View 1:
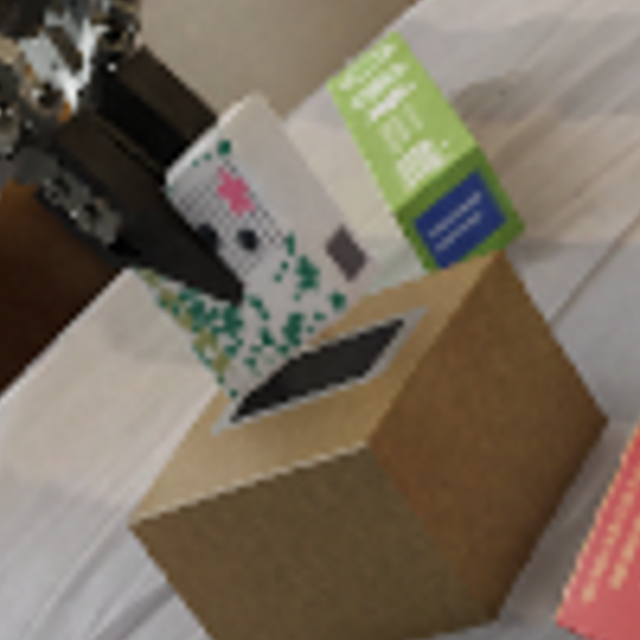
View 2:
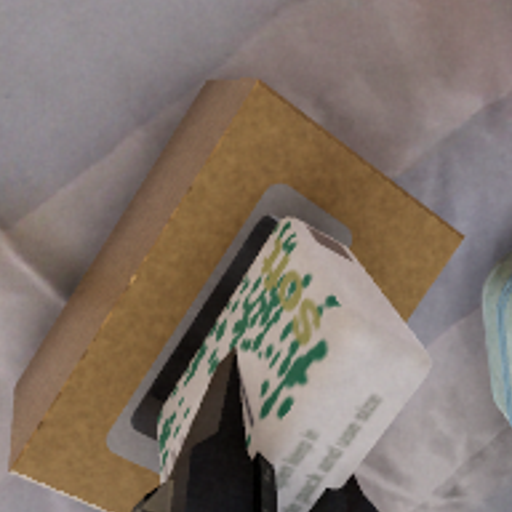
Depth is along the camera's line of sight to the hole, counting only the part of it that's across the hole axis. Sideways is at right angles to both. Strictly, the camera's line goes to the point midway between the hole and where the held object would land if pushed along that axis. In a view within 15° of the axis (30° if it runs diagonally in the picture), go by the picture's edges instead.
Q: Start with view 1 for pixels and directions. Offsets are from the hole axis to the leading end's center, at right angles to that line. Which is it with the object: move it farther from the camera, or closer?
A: Move it farther from the camera, 3.3 mm.
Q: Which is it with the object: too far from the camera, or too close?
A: Too close to the camera, 3.3 mm.
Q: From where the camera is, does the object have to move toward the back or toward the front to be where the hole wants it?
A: back
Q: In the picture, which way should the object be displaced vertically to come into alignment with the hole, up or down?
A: Down
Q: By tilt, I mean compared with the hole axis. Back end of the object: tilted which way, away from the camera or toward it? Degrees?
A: Away from the camera, 9.3°
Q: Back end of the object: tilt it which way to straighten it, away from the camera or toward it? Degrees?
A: Toward the camera, 9.3°
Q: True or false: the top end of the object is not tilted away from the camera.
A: False
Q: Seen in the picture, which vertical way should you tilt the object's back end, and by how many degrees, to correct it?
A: Up, 5.6°
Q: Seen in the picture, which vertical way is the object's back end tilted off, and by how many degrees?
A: Down, 5.6°
